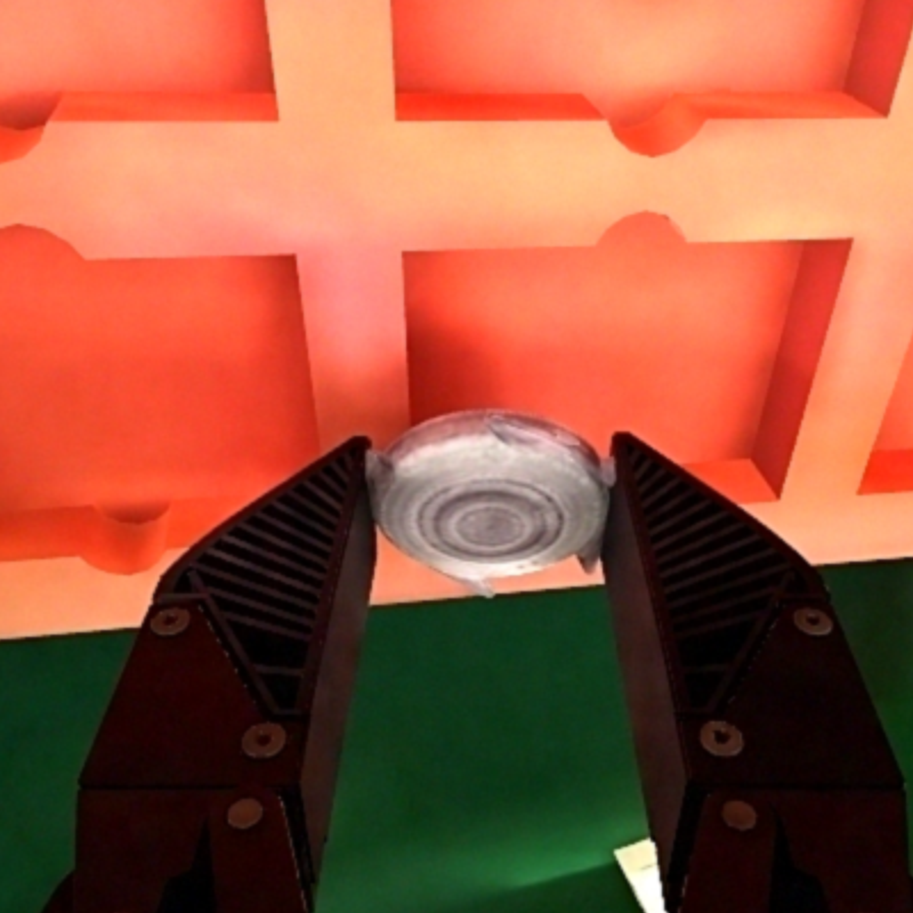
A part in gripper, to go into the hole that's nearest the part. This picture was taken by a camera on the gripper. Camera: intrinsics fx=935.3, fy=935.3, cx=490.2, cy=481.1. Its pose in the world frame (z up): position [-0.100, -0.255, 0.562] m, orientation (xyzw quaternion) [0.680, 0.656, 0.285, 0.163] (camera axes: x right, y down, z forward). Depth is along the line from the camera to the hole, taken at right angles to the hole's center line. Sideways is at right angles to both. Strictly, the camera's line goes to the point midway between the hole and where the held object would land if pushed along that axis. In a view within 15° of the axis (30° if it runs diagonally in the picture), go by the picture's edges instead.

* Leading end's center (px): [490, 480]
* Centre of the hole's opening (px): [616, 391]
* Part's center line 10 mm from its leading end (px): [490, 525]
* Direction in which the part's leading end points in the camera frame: [0.00, -0.79, 0.61]
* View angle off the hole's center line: 36°
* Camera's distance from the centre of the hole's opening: 18.2 cm
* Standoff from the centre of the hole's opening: 14 mm
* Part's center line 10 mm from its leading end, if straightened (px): [500, 514]
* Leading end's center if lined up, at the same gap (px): [638, 432]
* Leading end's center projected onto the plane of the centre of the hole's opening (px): [477, 436]
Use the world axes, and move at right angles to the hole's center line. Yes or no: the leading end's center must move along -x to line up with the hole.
Yes
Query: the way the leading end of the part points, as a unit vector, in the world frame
[-0.26, 0.16, -0.95]
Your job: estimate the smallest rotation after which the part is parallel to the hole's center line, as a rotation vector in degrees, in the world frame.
[-9, -15, 0]
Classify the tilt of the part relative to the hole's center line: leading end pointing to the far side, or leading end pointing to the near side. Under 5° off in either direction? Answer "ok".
Near side
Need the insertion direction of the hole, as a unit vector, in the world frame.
[0.00, 0.00, -1.00]
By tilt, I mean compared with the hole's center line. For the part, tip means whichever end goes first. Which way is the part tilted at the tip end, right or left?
Right
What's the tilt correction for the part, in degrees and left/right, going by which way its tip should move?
14° left
